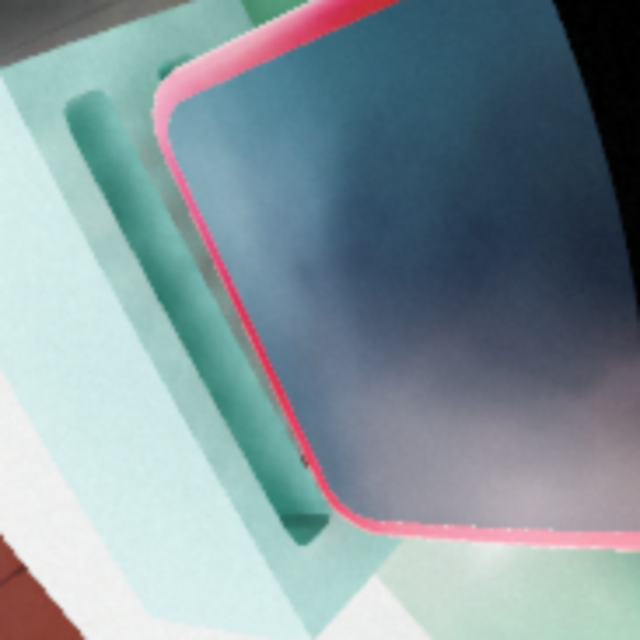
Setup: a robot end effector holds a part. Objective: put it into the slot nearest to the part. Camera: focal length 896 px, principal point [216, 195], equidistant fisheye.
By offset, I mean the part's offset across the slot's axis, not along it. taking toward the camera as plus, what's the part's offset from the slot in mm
-7.2 mm

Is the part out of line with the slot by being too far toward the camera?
No

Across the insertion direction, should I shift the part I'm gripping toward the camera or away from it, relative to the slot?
I should shift it toward the camera.

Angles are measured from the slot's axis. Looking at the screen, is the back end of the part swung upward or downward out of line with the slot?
downward
